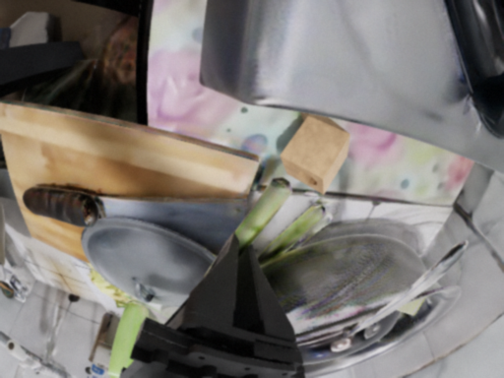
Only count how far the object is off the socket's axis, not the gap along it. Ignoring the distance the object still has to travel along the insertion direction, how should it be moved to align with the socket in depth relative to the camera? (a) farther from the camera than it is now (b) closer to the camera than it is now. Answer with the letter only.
a

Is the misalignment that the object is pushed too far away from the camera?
No

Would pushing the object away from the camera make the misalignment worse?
No

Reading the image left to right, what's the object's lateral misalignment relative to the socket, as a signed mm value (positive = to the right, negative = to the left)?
-11.0 mm

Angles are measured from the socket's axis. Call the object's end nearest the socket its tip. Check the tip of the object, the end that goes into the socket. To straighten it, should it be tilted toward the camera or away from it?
Away from it

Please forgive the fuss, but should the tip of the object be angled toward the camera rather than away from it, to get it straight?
No

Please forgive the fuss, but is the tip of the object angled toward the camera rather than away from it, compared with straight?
Yes
